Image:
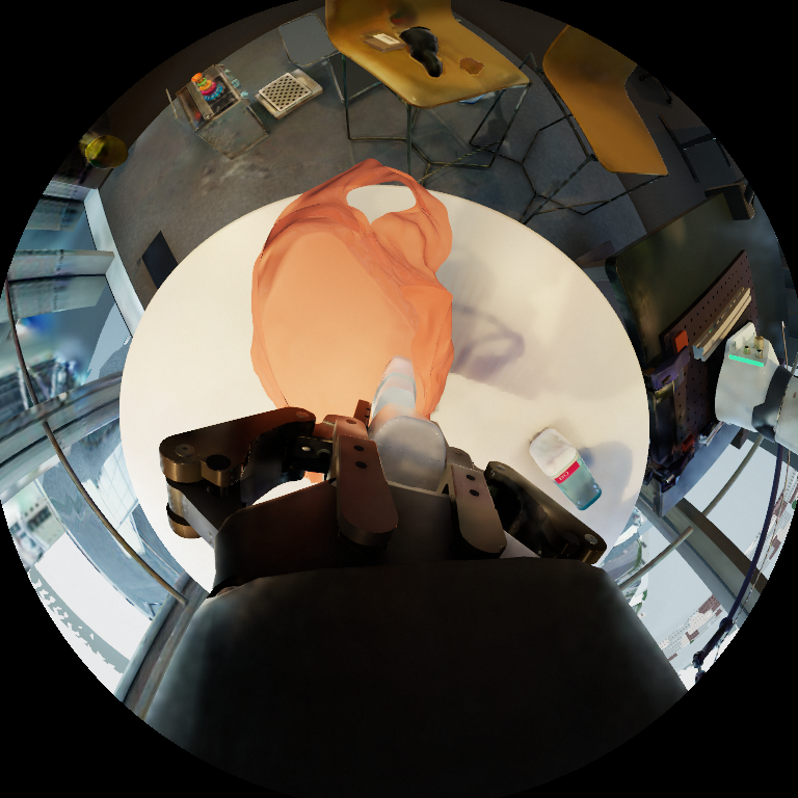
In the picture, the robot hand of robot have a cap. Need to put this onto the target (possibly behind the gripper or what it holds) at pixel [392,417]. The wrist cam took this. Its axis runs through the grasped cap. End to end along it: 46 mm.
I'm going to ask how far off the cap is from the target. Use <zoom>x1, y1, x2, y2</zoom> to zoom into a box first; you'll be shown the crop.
<zoom>250, 310, 500, 560</zoom>
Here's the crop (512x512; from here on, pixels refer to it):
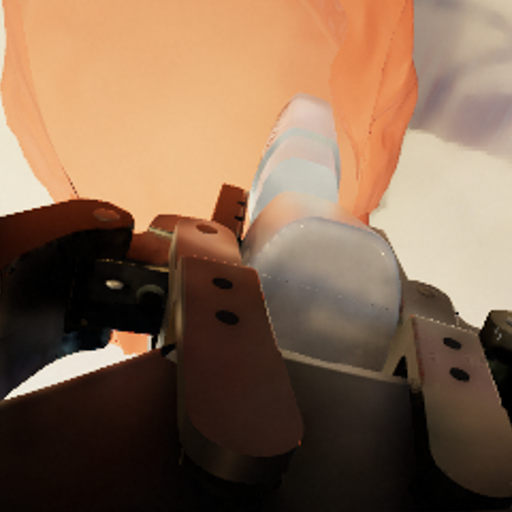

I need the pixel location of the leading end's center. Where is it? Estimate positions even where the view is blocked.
[289, 283]

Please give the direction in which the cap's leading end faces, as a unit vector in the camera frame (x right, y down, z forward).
[-0.10, -0.08, 0.99]

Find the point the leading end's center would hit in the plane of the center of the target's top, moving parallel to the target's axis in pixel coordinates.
[294, 220]

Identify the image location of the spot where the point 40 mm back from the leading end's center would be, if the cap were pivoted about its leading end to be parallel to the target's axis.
[282, 385]

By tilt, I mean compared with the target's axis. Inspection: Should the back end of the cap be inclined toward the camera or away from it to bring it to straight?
The back end should be inclined 14° away from the camera.

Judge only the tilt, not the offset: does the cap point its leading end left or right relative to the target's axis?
left
